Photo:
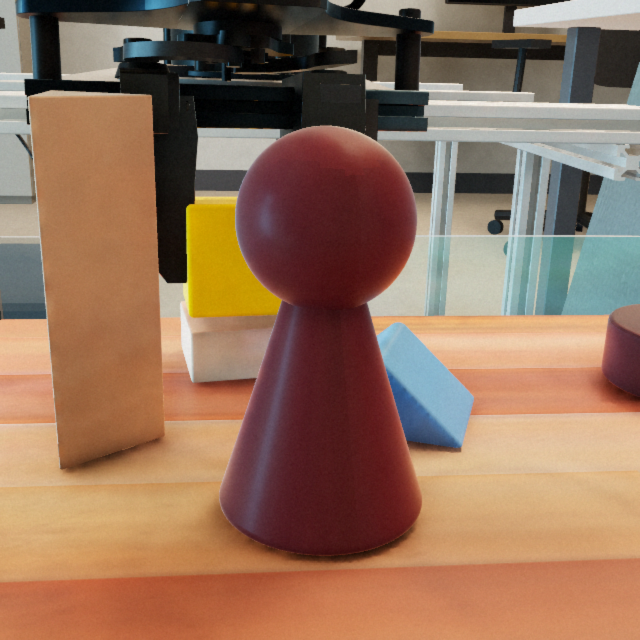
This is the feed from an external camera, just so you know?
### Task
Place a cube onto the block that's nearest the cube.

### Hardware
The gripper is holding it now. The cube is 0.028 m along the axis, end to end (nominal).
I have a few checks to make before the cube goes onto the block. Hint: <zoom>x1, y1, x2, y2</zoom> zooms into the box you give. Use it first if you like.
<zoom>130, 170, 390, 430</zoom>
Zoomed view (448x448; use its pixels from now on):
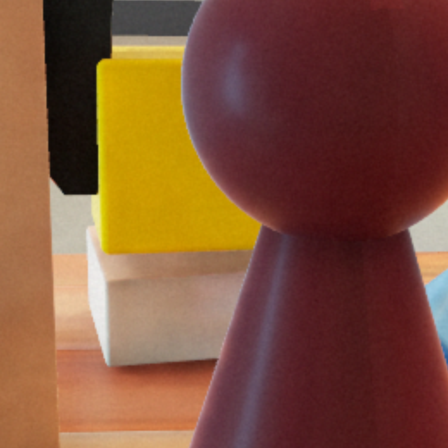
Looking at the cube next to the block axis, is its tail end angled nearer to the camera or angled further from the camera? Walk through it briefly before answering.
If it were straight, the cube would be seen about 73° from end-on
It's seen about 78° from end-on
Its tail end leans 78 - 73 = 5° further from the camera, so its bottom points nearer to the camera
Answer: Further
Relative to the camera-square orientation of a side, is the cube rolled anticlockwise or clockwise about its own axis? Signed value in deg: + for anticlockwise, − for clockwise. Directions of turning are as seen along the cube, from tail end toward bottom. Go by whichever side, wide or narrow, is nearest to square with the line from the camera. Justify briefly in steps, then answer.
Across its bottom, its midline runs from (96, 236) to (276, 231)
Square to the camera, that would run from (96, 234) to (277, 233)
So it's rolled about 7° anticlockwise
Answer: 7
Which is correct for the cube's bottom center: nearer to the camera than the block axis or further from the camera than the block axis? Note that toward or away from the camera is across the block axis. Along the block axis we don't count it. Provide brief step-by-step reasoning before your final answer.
Bottom at (187, 233), block at (183, 246)
Gap along the axis ≈ 3.6 mm
Pushed straight on, it lands at (187, 255)
Its miss has a component of 9.4 px nearer to the camera
Scale that way ≈ 1.93 px/mm
Offset = 9.4 / 1.93 = 4.9 mm
Answer: Nearer
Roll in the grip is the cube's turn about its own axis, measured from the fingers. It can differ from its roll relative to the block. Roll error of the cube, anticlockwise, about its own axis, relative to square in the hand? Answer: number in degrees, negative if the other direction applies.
-2
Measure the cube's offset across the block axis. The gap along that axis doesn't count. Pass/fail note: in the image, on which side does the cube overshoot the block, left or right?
Right
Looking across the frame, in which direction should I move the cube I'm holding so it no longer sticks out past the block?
To the left.
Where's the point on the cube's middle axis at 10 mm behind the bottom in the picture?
(187, 170)
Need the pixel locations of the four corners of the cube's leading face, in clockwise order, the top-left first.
(91, 219), (261, 214), (293, 249), (101, 256)
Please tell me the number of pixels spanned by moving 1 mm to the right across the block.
6.2
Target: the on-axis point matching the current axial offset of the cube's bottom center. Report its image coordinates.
(183, 224)
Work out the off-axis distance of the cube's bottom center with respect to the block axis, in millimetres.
4.9
